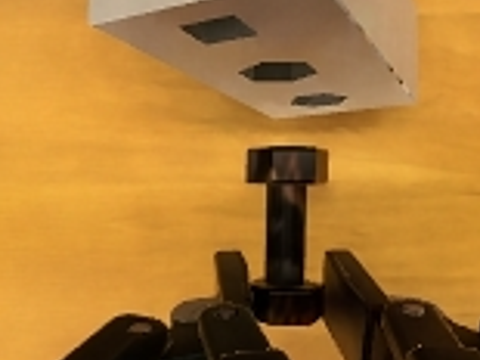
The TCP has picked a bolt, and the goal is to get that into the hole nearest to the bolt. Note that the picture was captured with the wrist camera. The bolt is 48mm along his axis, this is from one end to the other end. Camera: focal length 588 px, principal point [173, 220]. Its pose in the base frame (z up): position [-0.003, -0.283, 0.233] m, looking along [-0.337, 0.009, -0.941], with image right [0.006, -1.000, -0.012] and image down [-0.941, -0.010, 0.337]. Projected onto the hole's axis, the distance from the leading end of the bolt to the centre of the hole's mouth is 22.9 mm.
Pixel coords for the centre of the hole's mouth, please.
[278, 72]
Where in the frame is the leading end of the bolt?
[287, 146]
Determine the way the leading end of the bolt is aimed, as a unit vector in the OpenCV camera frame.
[0.01, -1.00, -0.08]
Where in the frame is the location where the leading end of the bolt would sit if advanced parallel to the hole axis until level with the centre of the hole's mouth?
[287, 64]
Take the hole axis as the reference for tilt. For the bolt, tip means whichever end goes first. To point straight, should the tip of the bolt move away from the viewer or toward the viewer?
away
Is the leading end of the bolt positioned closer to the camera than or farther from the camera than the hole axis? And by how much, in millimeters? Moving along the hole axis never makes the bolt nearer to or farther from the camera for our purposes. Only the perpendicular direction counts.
Hard to tell from this view: probably between 13 mm closer and 0 mm. A closer look or another angle would help.
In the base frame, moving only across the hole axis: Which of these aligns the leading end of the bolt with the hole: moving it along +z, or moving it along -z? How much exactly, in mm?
Hard to tell from this view: somewhere between 10 mm -z and 3 mm +z. A closer look or another angle would help.
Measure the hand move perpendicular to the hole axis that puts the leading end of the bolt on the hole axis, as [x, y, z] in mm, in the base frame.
[-2.8, 1.4, -7.0]
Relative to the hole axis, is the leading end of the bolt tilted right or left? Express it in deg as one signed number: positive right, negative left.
+1
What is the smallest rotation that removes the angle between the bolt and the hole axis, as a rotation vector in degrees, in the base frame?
[0, 7, 0]
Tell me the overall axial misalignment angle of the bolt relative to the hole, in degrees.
7°
